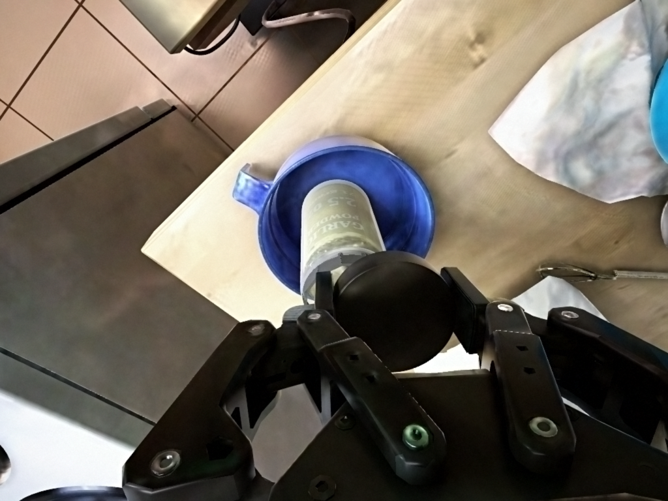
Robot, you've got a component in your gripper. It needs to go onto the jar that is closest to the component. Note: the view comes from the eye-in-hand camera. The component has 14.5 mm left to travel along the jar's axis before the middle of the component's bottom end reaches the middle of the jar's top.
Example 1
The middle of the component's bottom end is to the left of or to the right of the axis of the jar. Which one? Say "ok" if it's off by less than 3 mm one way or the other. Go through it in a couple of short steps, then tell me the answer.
Leading end at [388, 305], jar at [350, 302]
Gap along the axis ≈ 14.5 mm
Pushed straight on, it lands at [382, 285]
Its miss has a component of 34.9 px right
Scale that way ≈ 2.09 px/mm
Offset = 34.9 / 2.09 = 16.7 mm
Answer: right

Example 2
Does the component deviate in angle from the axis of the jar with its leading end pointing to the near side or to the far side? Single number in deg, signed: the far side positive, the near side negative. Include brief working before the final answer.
If it were straight, the component would be seen about 41° from end-on
It's seen about 30° from end-on
Its tail end leans 41 - 30 = 11° to the near side, so its leading end points to the far side
Answer: 11

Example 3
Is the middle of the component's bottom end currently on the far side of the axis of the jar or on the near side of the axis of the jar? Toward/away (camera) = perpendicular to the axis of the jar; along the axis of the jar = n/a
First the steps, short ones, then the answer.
Leading end at [388, 305], jar at [350, 302]
Gap along the axis ≈ 14.5 mm
Pushed straight on, it lands at [382, 285]
Its miss has a component of 9.2 px to the near side
Scale that way ≈ 1.66 px/mm
Offset = 9.2 / 1.66 = 5.5 mm
Answer: near side

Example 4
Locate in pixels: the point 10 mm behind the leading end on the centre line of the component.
[393, 316]

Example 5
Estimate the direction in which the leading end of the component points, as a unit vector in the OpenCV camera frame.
[-0.06, -0.33, 0.94]
